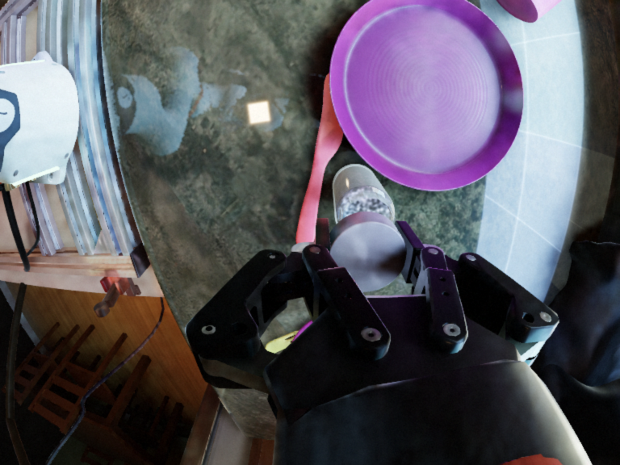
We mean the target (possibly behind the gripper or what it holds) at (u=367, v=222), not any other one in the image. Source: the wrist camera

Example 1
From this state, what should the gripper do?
Swing the grasped part's back end 2 deg to the left, pivoting on its leading end. Shift the grasped part 6.4 mm to the right and 1.7 mm toward the viewer. Then guide it straight on.
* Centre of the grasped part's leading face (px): (363, 246)
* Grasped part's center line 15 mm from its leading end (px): (368, 259)
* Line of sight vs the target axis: 25 deg
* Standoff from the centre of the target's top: 26.2 mm
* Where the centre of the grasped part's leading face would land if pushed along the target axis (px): (359, 227)
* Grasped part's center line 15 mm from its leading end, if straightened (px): (367, 260)
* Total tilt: 2 deg
